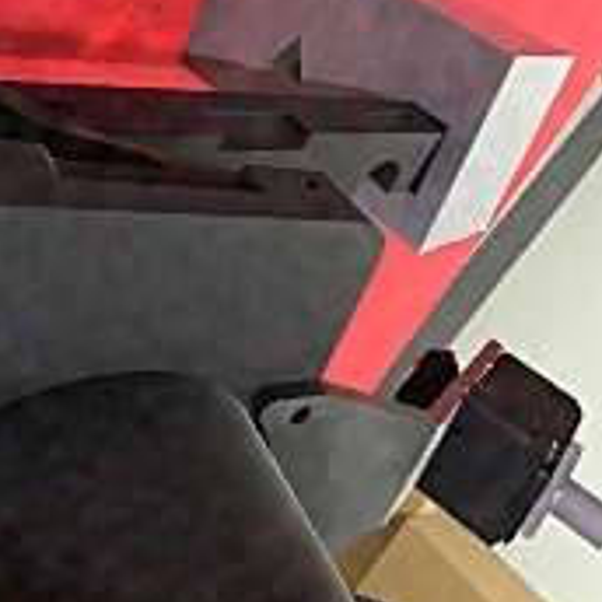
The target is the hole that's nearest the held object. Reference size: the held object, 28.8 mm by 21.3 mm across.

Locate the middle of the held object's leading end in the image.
(405, 145)
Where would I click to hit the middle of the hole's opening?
(408, 145)
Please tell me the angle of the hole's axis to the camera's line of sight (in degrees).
33
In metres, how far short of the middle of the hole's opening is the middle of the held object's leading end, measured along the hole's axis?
Hard to tell from this far: probably 0.0000 to 0.0150 m. A closer look would settle it.
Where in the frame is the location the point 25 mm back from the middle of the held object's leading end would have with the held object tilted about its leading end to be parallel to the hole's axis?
(367, 151)
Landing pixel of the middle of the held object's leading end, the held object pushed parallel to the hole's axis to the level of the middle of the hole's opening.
(412, 144)
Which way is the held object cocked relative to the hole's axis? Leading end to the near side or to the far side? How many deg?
1° to the far side
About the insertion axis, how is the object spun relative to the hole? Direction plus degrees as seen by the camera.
CW 6°
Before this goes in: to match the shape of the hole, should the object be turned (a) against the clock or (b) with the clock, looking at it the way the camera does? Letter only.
a
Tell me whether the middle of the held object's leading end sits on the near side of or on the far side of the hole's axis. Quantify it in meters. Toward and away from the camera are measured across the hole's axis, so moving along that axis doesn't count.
0.0019 m to the near side
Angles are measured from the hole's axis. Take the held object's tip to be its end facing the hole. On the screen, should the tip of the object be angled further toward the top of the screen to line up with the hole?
Yes
